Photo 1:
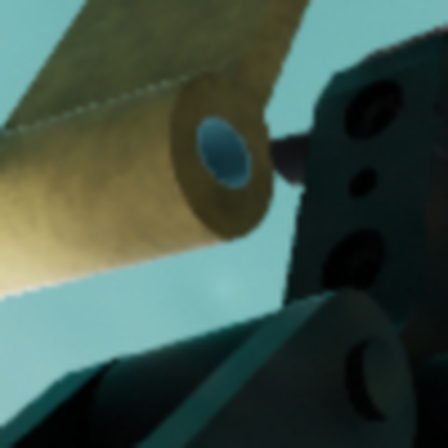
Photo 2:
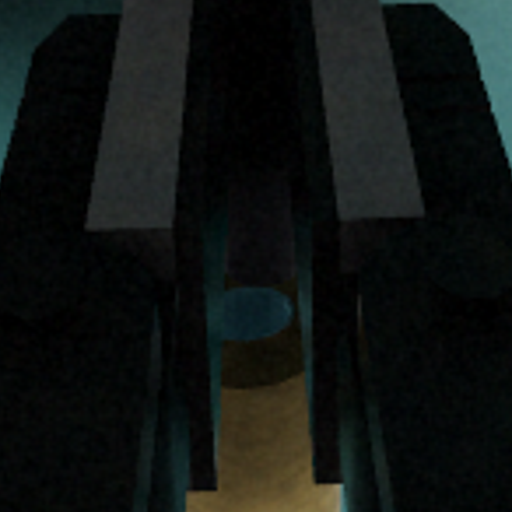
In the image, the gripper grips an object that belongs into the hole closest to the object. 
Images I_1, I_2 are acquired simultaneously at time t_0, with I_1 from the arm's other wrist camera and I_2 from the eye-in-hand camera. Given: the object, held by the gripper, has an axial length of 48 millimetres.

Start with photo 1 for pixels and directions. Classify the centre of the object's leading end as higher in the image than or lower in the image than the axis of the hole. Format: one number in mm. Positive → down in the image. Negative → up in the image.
3
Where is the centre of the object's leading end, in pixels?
(288, 162)
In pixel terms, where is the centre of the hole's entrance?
(224, 152)
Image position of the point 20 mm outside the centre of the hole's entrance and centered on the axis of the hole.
(370, 112)
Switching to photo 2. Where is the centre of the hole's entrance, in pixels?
(246, 313)
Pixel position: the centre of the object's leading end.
(261, 268)
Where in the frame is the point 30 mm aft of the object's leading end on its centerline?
(252, 15)
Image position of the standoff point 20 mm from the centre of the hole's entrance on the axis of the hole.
(237, 158)
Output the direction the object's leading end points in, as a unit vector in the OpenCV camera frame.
[0.00, 0.78, 0.62]
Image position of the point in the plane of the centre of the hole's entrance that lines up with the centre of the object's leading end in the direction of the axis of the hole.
(264, 329)
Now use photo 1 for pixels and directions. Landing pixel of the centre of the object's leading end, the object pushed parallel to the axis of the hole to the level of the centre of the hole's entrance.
(229, 178)
